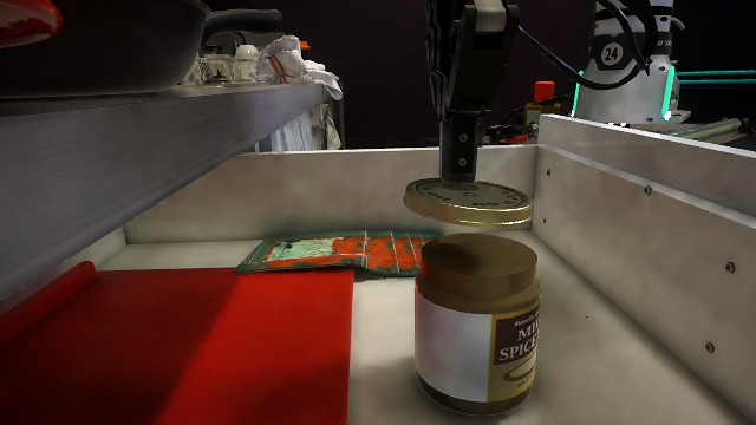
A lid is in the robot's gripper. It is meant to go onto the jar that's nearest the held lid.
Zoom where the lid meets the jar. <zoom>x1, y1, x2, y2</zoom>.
<zoom>340, 80, 590, 330</zoom>
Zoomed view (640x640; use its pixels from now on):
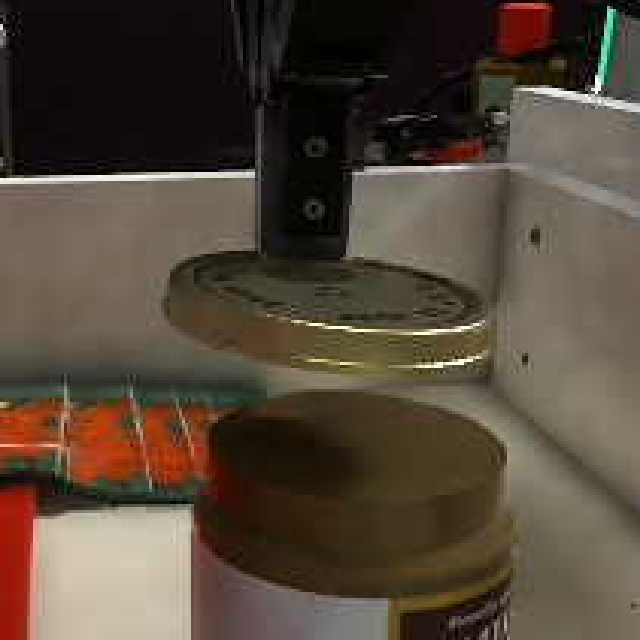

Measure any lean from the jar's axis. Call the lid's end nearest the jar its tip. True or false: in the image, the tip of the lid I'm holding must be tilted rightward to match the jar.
True

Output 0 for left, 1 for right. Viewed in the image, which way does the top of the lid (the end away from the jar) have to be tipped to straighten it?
0

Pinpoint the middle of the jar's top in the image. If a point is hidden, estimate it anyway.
(353, 440)

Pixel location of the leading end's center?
(324, 324)

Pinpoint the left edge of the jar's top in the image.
(207, 432)

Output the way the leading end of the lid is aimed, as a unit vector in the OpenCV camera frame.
[-0.07, 0.95, 0.29]

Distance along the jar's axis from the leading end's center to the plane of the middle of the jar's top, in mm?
27.4 mm

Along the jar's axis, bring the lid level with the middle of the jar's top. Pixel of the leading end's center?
(320, 438)
